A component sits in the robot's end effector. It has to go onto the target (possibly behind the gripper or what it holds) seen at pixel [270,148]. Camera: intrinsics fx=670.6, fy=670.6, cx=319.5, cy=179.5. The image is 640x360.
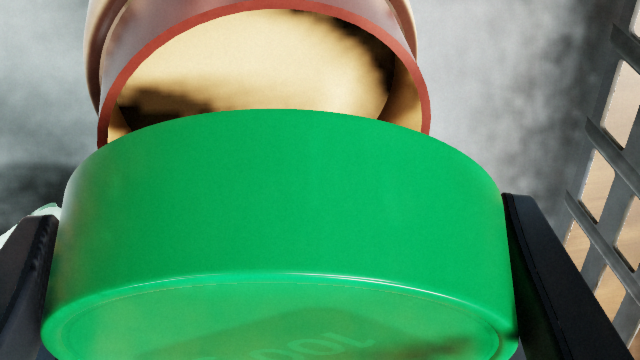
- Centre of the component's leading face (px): [286, 229]
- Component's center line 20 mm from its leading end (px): [282, 355]
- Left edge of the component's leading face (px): [77, 232]
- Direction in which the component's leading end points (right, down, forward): [0.00, -0.87, 0.49]
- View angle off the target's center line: 42°
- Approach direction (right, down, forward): [-0.17, -0.69, 0.70]
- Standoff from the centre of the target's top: 19 mm
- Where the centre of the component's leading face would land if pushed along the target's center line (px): [271, 150]
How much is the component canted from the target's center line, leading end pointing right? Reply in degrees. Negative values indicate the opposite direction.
+11
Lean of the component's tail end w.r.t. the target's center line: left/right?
Left
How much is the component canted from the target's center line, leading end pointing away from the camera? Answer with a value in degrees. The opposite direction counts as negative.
-16
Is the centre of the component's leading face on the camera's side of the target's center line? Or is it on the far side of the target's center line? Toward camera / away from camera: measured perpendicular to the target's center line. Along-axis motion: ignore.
Far side
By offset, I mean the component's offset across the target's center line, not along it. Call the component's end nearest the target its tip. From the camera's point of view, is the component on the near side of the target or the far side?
The far side.
